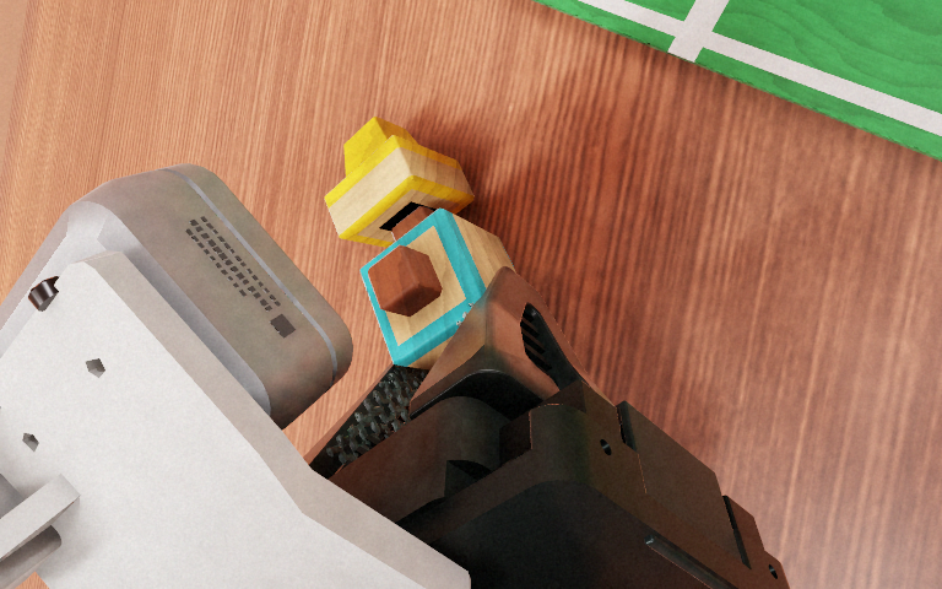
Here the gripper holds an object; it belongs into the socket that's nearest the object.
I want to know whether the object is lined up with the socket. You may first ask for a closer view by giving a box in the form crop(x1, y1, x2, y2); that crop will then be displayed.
crop(320, 140, 520, 340)
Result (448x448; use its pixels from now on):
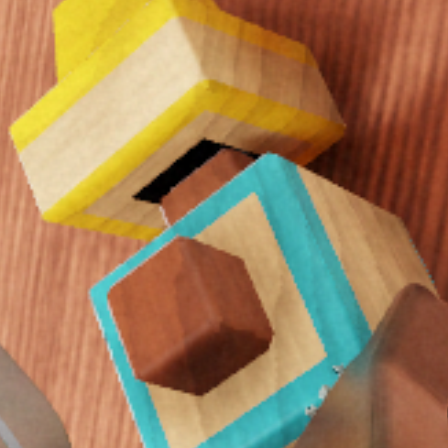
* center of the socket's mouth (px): [200, 177]
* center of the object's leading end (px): [218, 182]
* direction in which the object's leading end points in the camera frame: [-0.37, -0.83, 0.42]
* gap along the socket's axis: 1.8 mm
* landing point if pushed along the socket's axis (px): [213, 171]
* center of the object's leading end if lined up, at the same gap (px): [205, 188]
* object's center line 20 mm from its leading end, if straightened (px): [273, 309]

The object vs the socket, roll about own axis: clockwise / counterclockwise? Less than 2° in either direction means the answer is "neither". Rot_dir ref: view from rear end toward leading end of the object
clockwise

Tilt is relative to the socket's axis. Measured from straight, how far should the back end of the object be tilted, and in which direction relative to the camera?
5°, away from the camera

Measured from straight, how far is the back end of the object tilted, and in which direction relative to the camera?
5°, toward the camera

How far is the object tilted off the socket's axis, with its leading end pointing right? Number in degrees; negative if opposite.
0

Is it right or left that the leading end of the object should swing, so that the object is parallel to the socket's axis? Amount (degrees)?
0°

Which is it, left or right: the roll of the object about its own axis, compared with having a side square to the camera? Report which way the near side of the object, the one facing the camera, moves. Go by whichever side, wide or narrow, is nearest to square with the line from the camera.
left
